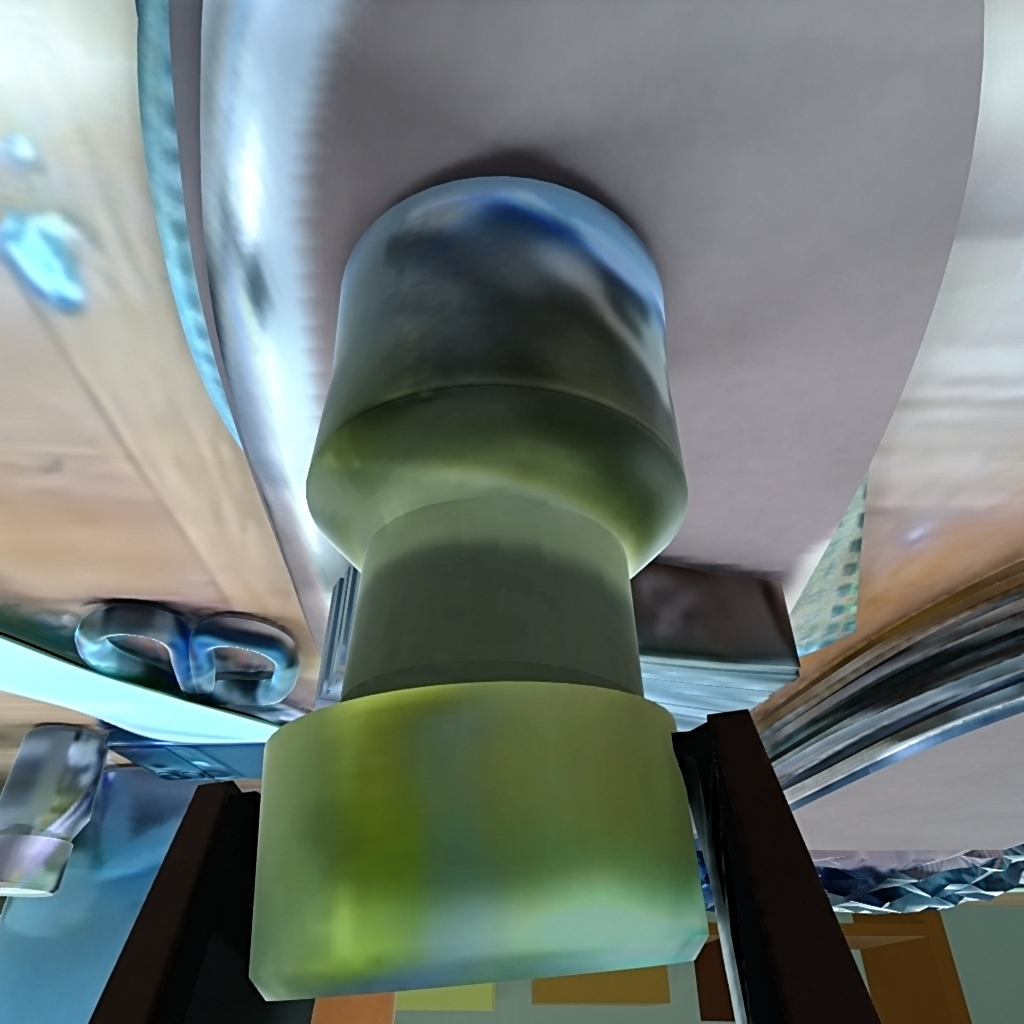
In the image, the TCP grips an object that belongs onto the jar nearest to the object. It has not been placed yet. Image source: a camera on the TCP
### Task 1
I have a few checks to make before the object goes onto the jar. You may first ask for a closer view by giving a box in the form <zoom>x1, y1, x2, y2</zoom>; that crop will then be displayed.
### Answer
<zoom>80, 414, 690, 1024</zoom>
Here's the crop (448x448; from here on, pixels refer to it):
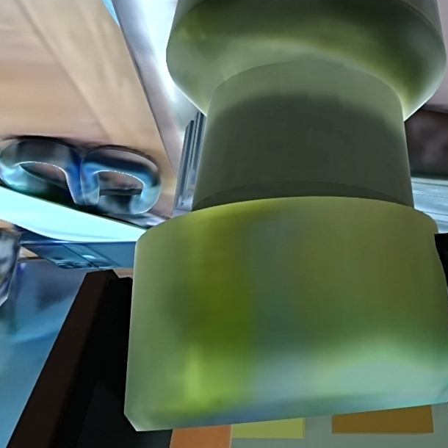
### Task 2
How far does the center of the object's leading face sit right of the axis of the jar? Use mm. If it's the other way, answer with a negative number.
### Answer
-1.9
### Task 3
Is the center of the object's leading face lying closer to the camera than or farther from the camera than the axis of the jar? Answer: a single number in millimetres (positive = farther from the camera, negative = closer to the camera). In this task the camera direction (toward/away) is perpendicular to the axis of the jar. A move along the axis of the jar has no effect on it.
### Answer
-4.9
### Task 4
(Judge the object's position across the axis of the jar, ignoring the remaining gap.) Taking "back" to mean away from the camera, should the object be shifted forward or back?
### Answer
back
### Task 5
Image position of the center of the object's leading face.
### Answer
(291, 246)
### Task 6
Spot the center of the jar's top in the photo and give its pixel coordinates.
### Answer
(303, 224)
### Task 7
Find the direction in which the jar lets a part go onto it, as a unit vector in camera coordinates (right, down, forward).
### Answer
[0.00, -0.82, 0.57]
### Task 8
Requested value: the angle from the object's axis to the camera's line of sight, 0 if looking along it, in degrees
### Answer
76
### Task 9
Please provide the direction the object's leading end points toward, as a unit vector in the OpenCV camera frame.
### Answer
[-0.08, -0.85, 0.52]
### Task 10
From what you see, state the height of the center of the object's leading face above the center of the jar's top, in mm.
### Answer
5.2
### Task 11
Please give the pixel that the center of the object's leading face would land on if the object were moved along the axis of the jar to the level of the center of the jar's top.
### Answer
(292, 214)
